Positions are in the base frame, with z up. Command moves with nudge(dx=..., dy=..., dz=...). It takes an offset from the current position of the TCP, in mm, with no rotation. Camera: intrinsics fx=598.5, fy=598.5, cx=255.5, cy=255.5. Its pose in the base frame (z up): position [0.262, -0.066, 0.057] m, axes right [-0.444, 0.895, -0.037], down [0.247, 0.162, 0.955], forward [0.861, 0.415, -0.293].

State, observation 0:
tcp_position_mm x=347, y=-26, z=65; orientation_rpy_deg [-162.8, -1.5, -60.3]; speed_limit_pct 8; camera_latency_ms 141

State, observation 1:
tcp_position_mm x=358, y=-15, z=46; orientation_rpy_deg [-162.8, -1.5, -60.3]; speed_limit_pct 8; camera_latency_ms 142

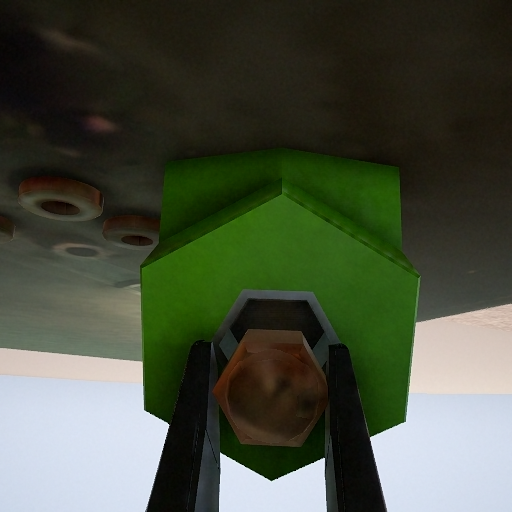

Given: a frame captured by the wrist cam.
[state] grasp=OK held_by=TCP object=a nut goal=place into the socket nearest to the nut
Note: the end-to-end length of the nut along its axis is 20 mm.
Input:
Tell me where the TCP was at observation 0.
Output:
x=347, y=-26, z=65
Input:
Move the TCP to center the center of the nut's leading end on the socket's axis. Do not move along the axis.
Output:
nudge(dx=-2, dy=-1, dz=-4)
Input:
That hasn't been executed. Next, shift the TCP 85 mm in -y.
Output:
nudge(dx=0, dy=-85, dz=0)
